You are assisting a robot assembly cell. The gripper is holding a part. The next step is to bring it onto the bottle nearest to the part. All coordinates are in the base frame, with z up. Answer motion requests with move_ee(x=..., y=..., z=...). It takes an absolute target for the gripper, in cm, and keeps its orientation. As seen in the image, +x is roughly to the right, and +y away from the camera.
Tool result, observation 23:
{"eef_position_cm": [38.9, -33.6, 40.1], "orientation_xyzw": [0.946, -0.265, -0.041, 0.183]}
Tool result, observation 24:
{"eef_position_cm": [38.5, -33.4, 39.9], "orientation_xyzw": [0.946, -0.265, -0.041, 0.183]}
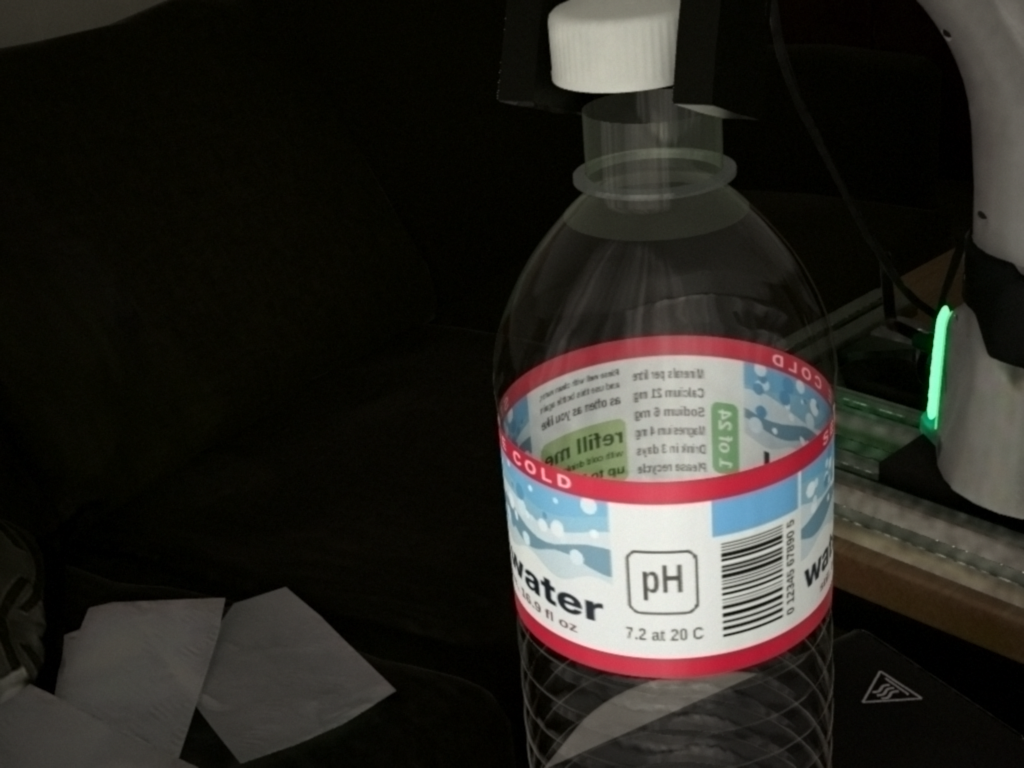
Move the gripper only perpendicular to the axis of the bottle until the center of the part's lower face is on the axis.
move_ee(x=38.8, y=-33.4, z=39.9)

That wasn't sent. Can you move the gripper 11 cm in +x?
move_ee(x=49.5, y=-33.4, z=39.9)

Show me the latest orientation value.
[0.946, -0.265, -0.041, 0.183]
